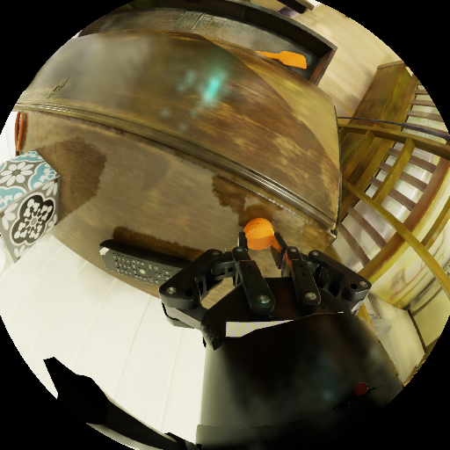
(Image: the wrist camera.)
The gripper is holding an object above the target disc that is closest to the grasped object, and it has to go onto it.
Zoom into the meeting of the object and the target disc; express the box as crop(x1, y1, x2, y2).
crop(210, 180, 310, 280)
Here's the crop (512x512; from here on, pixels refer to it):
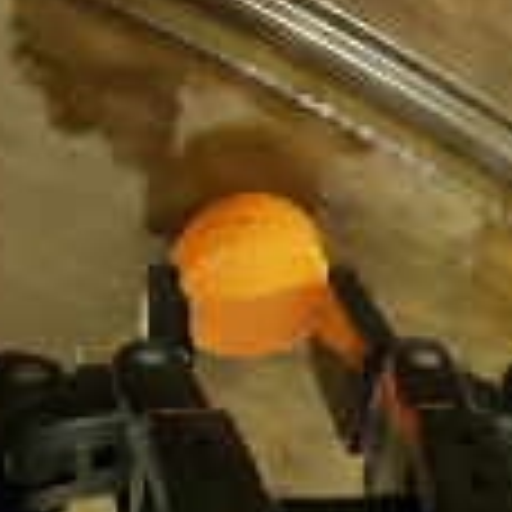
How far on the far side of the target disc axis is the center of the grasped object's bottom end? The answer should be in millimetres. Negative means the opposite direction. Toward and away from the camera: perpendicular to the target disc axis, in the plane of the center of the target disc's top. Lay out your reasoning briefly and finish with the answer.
Leading end at (248,280), target disc at (247,285)
Gap along the axis ≈ 3.4 mm
Pushed straight on, it lands at (247,270)
Its miss has a component of 14.8 px nearer to the camera
Scale that way ≈ 3.95 px/mm
Offset = 14.8 / 3.95 = 3.7 mm
Answer: -3.7
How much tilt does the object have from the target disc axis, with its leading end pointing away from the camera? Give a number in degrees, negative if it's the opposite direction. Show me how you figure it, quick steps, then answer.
If it were straight, the object would be seen about 35° from end-on
It's seen about 44° from end-on
Its rear end leans 44 - 35 = 9° further from the camera, so its leading end points nearer to the camera
Answer: -9
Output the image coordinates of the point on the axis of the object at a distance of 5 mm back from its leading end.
(251,297)
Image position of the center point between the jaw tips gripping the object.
(245,309)
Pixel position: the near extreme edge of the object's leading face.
(238,220)
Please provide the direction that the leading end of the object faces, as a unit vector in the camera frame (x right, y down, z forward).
[0.05, -0.64, 0.77]
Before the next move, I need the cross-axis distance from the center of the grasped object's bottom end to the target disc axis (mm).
3.8 mm
